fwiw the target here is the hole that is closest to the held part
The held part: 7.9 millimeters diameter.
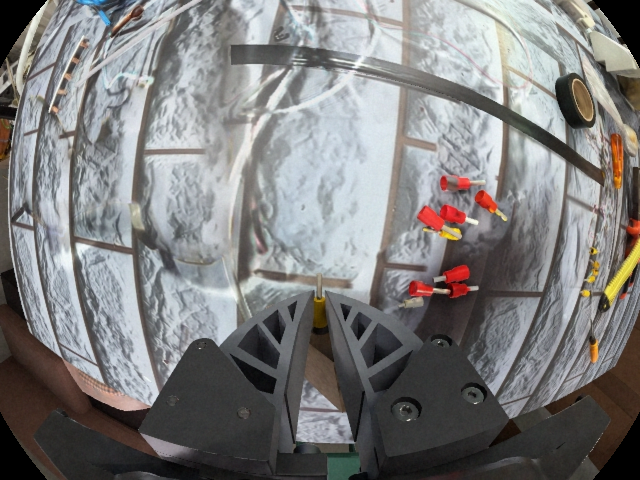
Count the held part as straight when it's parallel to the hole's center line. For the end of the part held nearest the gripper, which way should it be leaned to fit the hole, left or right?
left

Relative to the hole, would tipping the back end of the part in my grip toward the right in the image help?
No

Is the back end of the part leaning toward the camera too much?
Yes
